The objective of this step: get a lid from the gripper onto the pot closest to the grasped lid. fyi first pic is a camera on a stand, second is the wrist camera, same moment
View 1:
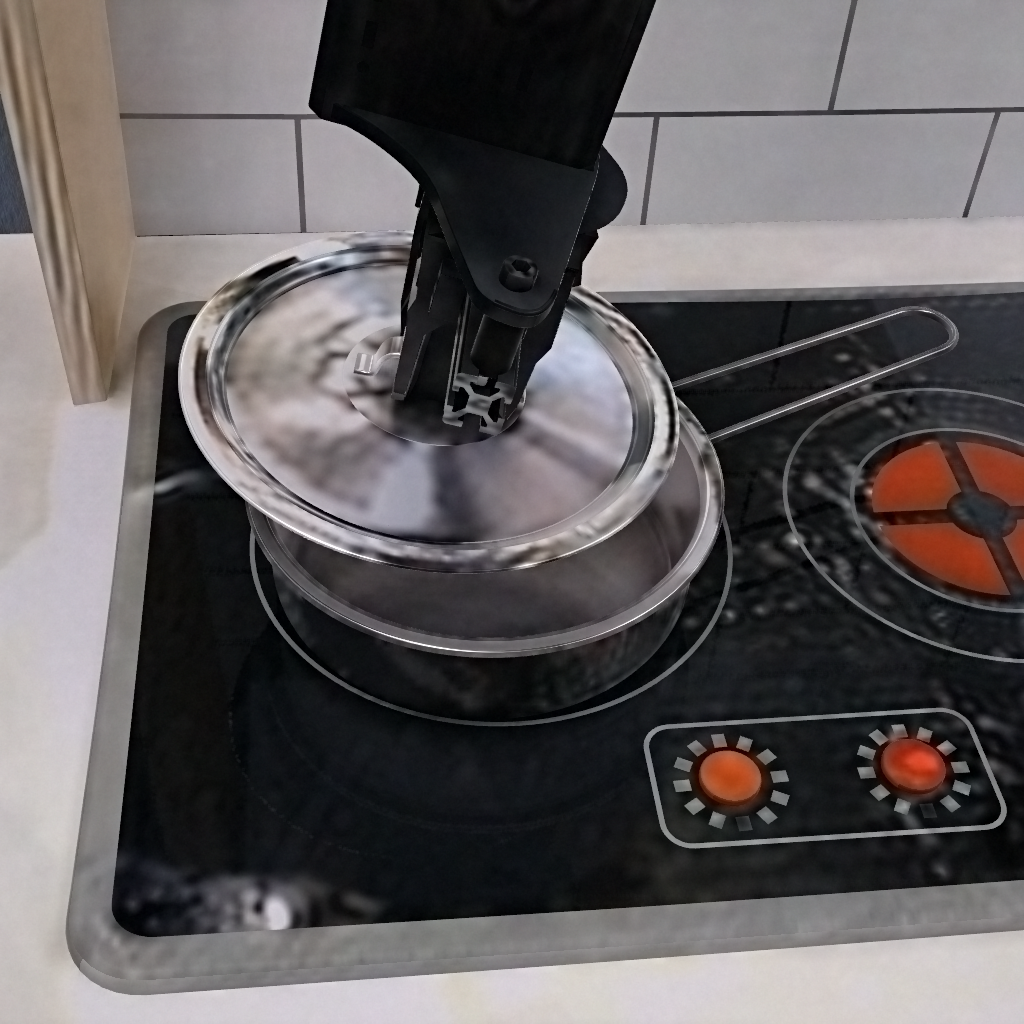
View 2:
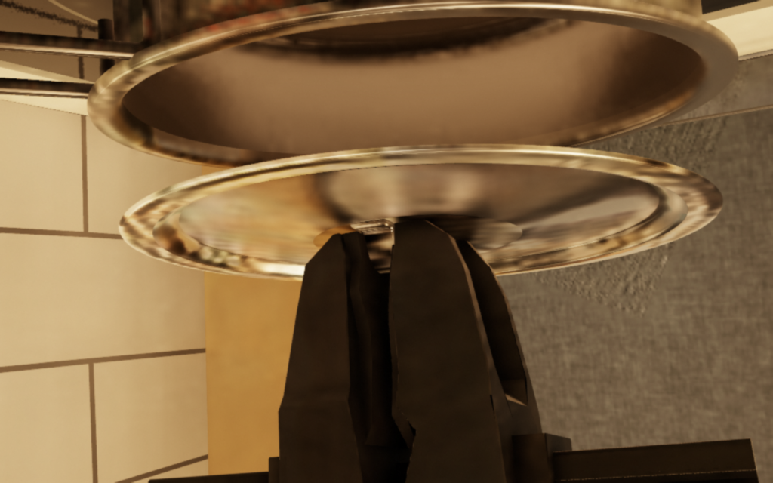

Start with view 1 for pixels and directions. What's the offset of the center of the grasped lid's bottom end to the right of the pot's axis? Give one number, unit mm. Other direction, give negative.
-11.2
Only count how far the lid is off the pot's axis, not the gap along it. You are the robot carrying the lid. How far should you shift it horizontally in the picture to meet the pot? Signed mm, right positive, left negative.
+11.2 mm
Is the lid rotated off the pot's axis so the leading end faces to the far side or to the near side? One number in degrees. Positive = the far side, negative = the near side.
+2
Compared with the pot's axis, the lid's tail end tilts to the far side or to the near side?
near side
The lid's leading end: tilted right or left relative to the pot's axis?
left
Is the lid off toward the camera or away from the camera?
away from the camera
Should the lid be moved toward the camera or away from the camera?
toward the camera
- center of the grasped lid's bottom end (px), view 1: [432, 393]
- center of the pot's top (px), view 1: [485, 468]
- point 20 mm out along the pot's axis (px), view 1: [488, 393]
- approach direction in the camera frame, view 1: [-0.04, 0.72, 0.70]
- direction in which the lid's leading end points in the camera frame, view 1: [-0.17, 0.68, 0.71]
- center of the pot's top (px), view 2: [409, 121]
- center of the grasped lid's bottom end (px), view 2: [417, 221]
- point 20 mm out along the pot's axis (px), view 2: [417, 243]
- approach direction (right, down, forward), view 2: [-0.06, -0.99, 0.08]
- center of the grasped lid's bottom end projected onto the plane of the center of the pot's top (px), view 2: [411, 137]
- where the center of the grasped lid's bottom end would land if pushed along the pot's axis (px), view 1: [432, 450]
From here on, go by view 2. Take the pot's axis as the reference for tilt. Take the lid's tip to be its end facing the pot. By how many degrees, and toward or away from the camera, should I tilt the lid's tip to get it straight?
7 degrees, toward the camera.
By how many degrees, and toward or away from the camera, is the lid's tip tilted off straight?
7 degrees, away from the camera.
